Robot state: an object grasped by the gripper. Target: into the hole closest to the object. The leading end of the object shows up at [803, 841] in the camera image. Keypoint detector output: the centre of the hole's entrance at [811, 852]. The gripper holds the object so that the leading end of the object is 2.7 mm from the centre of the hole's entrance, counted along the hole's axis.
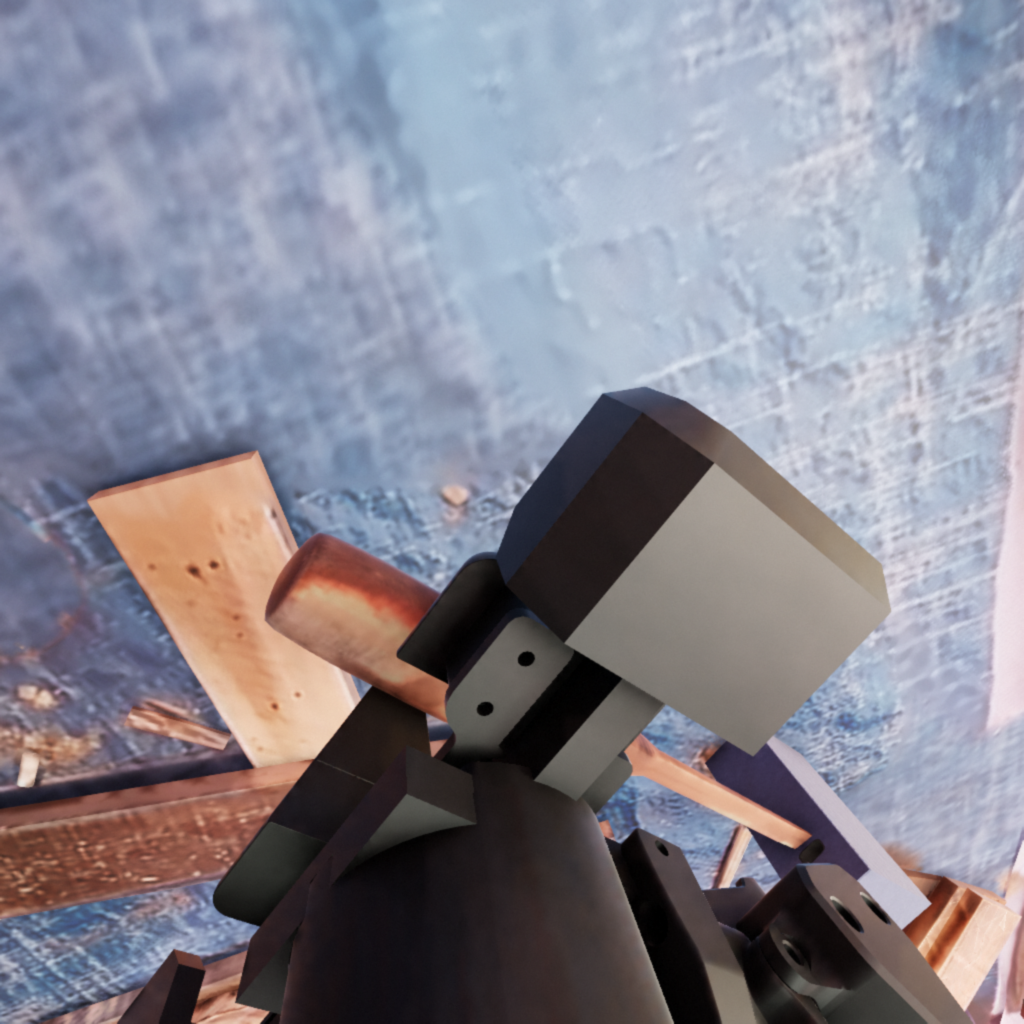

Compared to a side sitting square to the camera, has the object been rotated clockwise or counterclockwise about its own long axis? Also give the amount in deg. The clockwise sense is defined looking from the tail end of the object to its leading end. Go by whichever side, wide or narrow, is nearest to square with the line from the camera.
32° clockwise
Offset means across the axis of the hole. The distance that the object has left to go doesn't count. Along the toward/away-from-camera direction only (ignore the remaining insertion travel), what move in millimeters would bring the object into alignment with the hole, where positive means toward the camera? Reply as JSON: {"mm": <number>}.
{"mm": 3}
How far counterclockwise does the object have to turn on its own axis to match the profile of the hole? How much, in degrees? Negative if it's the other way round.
5
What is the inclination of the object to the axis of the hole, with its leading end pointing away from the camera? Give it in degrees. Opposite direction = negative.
-1
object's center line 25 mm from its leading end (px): [769, 823]
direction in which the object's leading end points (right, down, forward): [0.77, 0.53, 0.37]
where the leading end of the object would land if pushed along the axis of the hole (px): [806, 843]
